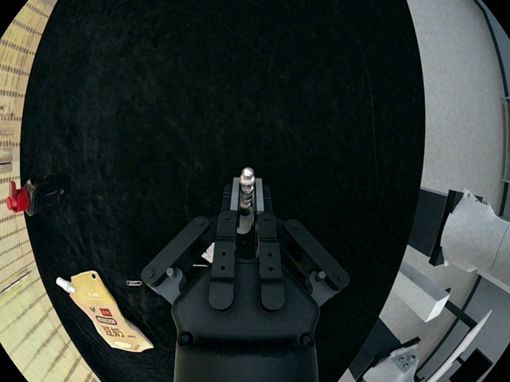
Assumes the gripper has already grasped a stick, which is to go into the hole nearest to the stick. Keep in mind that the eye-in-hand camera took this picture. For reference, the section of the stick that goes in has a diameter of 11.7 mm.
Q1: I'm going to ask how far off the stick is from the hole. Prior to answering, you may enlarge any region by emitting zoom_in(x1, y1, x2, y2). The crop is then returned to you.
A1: zoom_in(200, 130, 300, 230)
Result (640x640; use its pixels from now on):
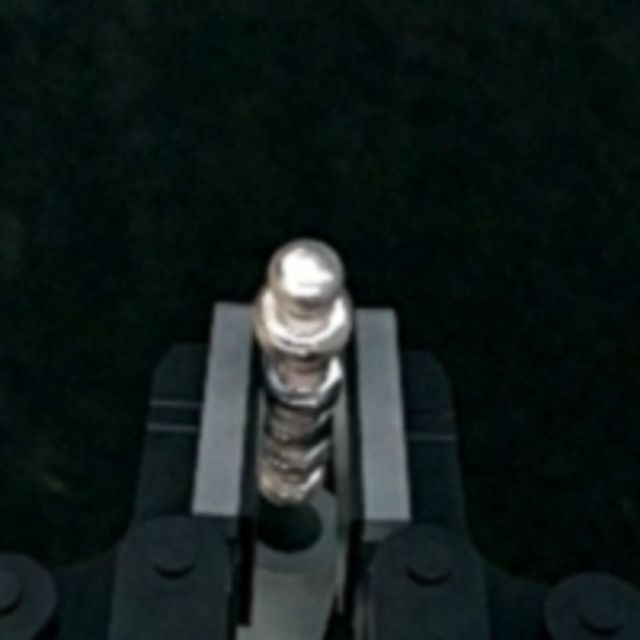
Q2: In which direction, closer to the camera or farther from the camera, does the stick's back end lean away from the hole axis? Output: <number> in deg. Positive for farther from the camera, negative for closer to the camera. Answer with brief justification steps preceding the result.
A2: If it were straight, the stick would be seen about 42° from end-on
It's seen about 17° from end-on
Its back end leans 42 - 17 = 25° closer to the camera, so its leading end points farther from the camera
=> -25
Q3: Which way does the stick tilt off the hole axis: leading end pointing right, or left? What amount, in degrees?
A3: Right, 2 degrees
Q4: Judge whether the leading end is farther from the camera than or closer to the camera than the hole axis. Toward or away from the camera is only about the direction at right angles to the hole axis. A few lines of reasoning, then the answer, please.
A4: Leading end at [290, 475], hole at [286, 523]
Gap along the axis ≈ 6.2 mm
Pushed straight in, it lands at [285, 498]
Its miss has a component of 24.1 px farther from the camera
Scale that way ≈ 4.52 px/mm
Offset = 24.1 / 4.52 = 5.3 mm
=> Farther
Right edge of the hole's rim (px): [322, 531]
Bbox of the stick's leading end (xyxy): [255, 442, 325, 508]
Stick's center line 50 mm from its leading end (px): [298, 366]
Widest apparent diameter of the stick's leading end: 69 px
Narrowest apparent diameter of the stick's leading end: 66 px
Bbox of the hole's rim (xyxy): [249, 495, 322, 552]
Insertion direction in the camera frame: [-0.17, 0.70, 0.70]
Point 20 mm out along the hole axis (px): [303, 444]
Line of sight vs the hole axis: 39 degrees
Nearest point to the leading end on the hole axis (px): [291, 500]
